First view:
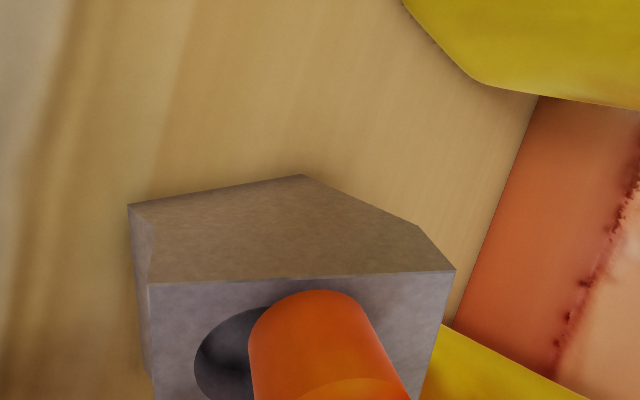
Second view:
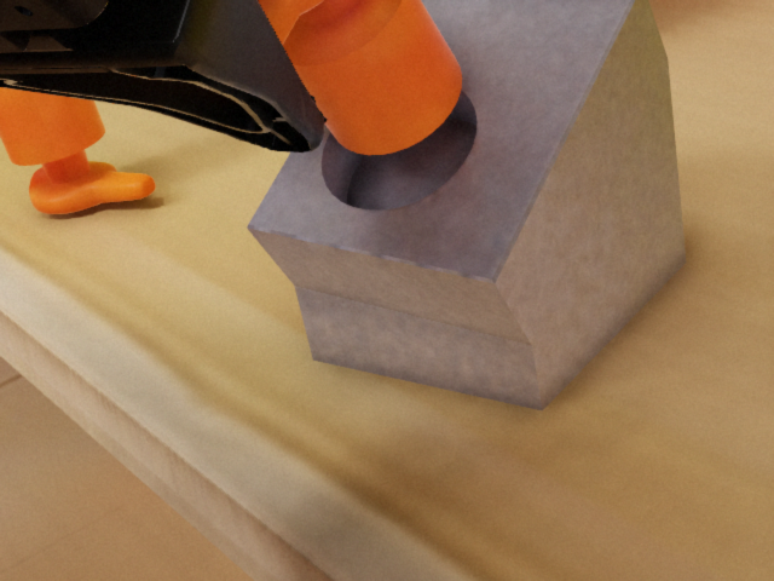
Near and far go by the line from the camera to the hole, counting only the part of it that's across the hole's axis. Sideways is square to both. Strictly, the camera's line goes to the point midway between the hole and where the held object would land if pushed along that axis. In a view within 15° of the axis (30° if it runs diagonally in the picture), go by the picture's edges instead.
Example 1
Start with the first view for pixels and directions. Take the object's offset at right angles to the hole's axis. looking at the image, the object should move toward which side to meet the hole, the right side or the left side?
the left side

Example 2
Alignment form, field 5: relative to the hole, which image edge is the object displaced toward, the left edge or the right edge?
Right edge

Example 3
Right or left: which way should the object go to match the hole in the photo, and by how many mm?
Left, 13.1 mm

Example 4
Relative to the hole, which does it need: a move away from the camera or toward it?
away
